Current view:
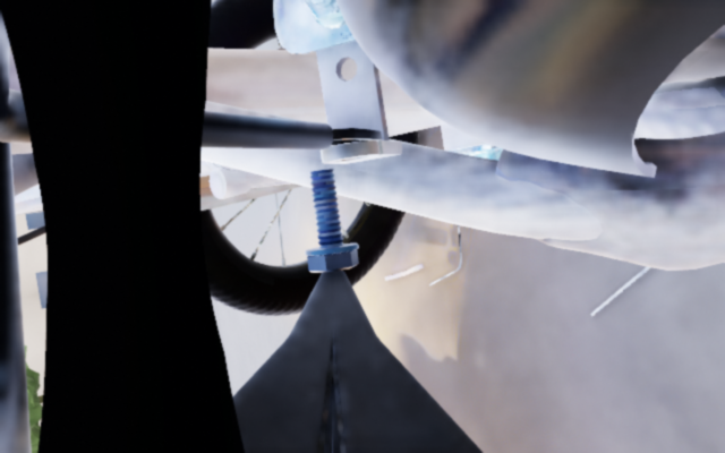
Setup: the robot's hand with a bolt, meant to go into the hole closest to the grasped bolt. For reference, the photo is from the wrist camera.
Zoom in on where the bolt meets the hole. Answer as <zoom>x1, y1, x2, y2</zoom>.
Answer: <zoom>220, 130, 390, 300</zoom>
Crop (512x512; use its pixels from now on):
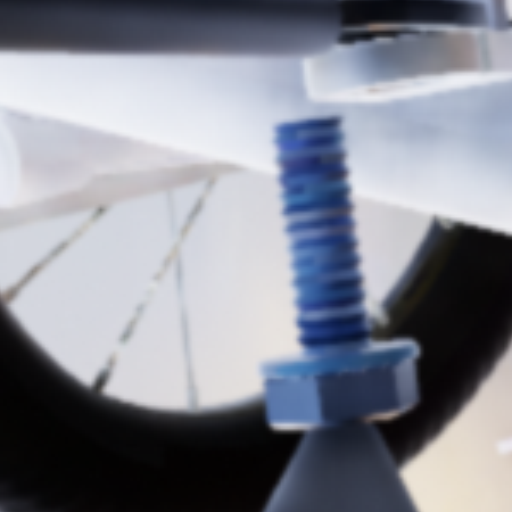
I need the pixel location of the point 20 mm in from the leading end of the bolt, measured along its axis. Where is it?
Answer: [341, 391]
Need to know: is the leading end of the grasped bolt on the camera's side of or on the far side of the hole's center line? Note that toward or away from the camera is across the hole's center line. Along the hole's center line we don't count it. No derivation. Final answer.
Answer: far side
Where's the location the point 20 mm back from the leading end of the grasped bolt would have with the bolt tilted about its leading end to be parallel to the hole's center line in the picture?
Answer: [343, 391]
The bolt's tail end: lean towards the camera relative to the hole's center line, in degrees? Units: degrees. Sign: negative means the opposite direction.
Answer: -0.2
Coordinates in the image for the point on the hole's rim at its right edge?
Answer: [448, 79]
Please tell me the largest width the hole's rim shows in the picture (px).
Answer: 104 px
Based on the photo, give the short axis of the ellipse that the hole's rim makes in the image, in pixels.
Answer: 8 px
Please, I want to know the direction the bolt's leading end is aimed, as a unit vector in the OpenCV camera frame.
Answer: [-0.13, -0.99, -0.04]
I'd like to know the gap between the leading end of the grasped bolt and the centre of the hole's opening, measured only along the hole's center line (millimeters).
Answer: 1.0 mm
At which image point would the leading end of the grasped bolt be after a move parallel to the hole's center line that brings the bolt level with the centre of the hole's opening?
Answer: [304, 108]
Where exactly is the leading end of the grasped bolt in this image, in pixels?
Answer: [306, 122]
